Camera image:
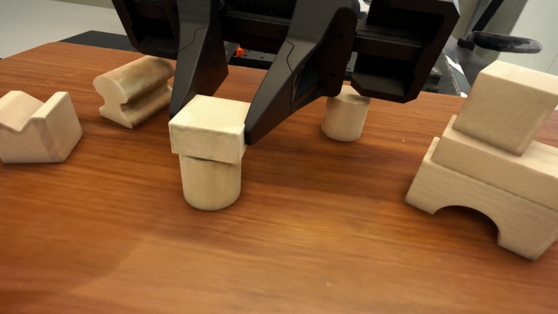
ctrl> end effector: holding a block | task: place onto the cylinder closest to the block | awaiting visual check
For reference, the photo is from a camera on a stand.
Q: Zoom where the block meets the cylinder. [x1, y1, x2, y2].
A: [130, 80, 280, 230]
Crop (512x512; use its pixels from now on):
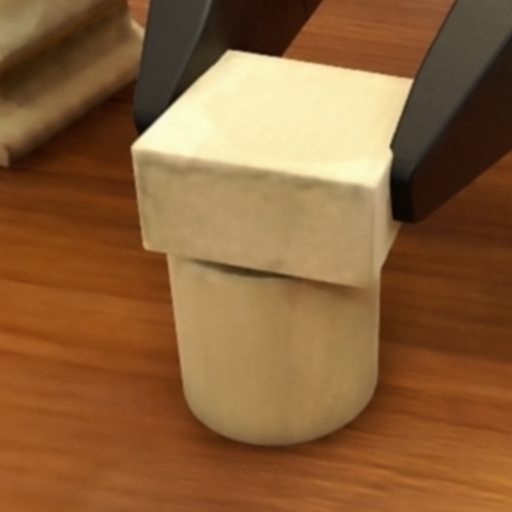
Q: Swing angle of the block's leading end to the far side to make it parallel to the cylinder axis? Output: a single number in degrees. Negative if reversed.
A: 1
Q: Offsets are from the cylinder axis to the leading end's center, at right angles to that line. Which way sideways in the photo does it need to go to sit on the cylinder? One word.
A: left
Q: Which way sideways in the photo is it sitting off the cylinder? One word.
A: right
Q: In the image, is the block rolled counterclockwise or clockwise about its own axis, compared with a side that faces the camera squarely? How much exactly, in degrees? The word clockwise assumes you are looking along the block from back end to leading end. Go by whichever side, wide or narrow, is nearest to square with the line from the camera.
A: 19° clockwise
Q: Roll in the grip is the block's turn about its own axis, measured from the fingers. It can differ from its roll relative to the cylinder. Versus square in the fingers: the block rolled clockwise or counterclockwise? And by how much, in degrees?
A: 5° counterclockwise
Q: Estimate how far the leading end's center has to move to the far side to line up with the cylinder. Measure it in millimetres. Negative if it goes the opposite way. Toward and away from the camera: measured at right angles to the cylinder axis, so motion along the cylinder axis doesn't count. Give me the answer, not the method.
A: 2.5
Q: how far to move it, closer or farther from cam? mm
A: farther, 2.5 mm
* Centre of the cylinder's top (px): [274, 213]
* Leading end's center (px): [295, 210]
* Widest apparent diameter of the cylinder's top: 218 px
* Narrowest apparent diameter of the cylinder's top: 118 px
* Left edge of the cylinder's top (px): [162, 217]
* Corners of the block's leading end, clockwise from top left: [231, 142], [425, 175], [371, 292], [142, 251]
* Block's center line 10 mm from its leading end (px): [293, 144]
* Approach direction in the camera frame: [-0.09, 0.80, 0.59]
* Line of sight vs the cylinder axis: 56°
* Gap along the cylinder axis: 2.1 mm
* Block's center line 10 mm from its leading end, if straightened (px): [292, 145]
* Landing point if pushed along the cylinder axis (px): [295, 223]
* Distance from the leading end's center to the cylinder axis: 3.7 mm
